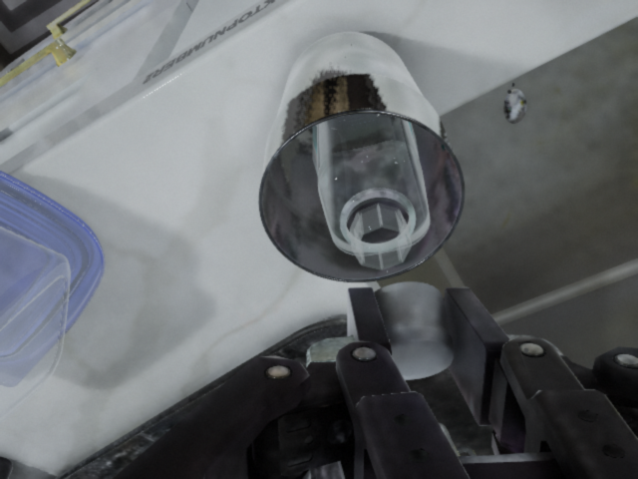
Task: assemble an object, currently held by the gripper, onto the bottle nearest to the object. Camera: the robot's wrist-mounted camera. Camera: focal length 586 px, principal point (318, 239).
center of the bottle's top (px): (381, 247)
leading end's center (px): (403, 303)
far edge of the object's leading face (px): (406, 323)
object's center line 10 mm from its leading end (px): (408, 333)
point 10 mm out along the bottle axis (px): (385, 269)
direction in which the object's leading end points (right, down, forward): [-0.05, -0.78, 0.63]
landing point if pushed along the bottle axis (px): (397, 270)

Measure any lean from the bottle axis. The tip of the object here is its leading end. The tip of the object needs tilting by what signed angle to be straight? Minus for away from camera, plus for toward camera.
-14°

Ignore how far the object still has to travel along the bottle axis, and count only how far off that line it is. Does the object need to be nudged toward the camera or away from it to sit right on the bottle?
Toward it

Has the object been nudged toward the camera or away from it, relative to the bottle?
Away from it

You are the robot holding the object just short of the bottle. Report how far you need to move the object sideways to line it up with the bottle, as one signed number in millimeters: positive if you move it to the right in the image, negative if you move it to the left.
-3 mm

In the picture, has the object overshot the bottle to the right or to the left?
It has overshot to the right.
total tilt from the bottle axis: 14 degrees
